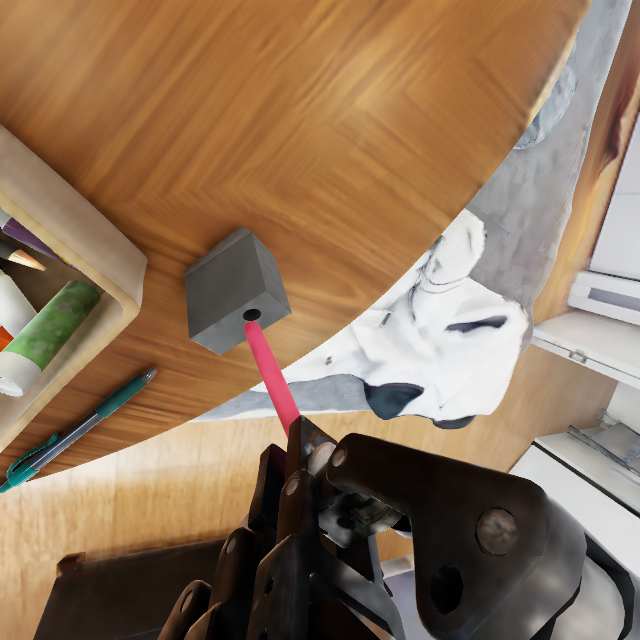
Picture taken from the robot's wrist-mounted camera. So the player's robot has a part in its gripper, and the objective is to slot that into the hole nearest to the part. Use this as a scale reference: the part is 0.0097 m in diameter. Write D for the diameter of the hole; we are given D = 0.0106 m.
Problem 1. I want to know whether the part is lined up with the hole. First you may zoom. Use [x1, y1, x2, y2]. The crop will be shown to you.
[200, 290, 300, 390]
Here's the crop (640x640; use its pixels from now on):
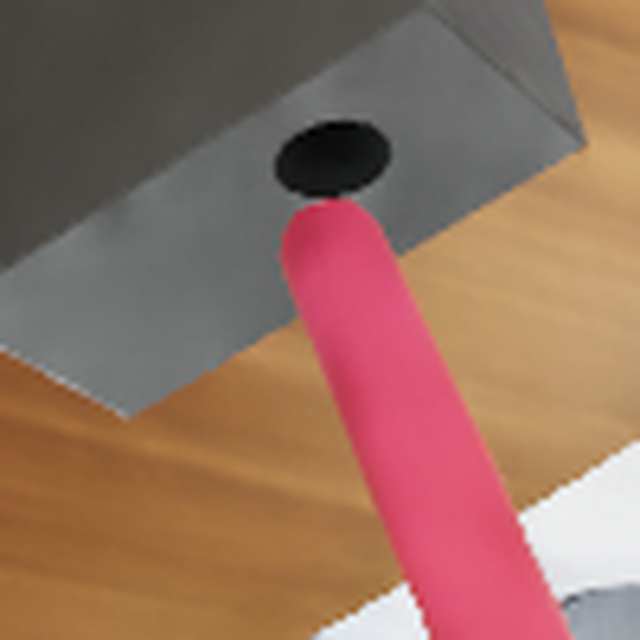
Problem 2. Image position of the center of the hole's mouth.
(333, 160)
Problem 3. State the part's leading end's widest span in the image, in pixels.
94 px
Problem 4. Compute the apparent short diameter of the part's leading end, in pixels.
65 px
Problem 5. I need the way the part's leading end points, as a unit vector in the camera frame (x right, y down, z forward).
[-0.41, -0.64, 0.65]
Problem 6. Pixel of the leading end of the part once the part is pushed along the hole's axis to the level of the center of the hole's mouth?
(305, 148)
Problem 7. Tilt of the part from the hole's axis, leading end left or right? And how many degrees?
Left, 8 degrees
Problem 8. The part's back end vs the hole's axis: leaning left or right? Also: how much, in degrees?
Right, 8 degrees
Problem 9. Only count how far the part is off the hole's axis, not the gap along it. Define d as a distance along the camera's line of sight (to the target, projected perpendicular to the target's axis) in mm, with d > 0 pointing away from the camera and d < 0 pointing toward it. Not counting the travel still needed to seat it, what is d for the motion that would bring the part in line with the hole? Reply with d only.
2.4
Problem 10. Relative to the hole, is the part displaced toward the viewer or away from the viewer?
Toward the viewer
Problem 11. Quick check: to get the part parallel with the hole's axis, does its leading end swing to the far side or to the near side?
Near side
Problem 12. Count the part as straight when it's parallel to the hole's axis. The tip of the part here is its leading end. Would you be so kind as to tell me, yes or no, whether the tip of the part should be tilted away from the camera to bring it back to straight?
No
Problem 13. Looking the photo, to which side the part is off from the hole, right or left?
Left
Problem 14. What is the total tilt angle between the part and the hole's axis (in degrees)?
11 degrees
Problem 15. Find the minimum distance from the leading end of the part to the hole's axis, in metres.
0.0032 m
